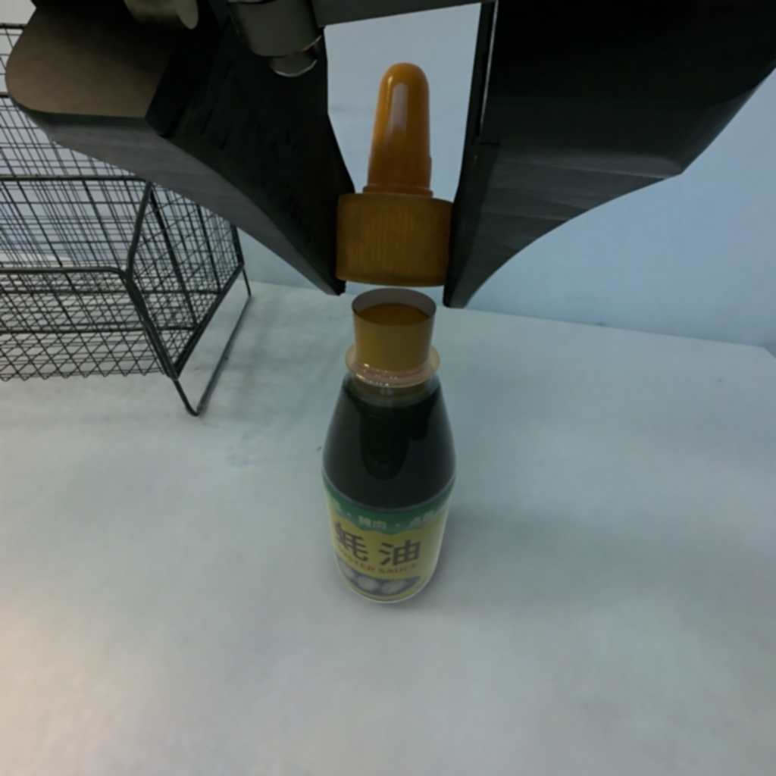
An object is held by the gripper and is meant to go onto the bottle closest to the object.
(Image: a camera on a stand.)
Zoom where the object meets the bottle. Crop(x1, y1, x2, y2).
crop(140, 20, 620, 500)
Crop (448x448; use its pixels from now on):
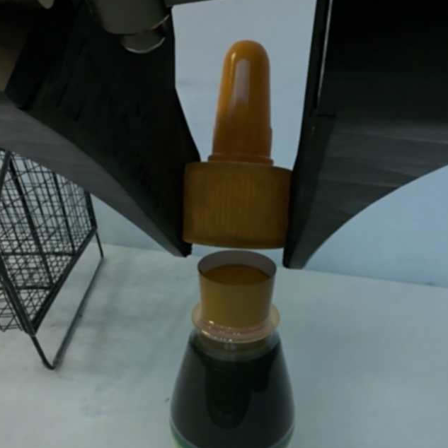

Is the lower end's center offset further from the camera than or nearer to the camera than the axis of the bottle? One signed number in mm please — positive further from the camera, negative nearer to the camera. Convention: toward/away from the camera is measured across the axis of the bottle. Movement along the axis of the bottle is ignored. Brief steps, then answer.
Lower end at (235, 242), bottle at (237, 266)
Gap along the axis ≈ 9.2 mm
Pushed straight on, it lands at (234, 270)
Its miss has a component of 4.6 px nearer to the camera
Scale that way ≈ 1.46 px/mm
Offset = 4.6 / 1.46 = 3.2 mm
=> -3.2

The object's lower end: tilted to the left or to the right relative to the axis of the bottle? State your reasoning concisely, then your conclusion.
Lower end at (235, 242)
30 mm back along its center line: (243, 122)
If it were straight, that would be at (238, 120)
The difference has a component of 4.4 px to the right
At about 4.04 px/mm, that's 4.4 / 4.04 = 1.1 mm
Its top leans asin(1.1 / 30) = 2° that way, so its lower end points to the left
=> left

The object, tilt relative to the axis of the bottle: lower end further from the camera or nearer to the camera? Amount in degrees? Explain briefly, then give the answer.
If it were straight, the object would be seen about 68° from end-on
It's seen about 84° from end-on
Its top leans 84 - 68 = 16° further from the camera, so its lower end points nearer to the camera
=> 16° nearer

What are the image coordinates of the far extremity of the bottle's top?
(237, 249)

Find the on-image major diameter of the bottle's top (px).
80

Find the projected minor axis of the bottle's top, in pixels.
36

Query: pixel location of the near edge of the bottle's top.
(236, 286)

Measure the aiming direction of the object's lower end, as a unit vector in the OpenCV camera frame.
[-0.06, 0.92, 0.39]

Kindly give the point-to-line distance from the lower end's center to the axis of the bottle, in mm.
3.2
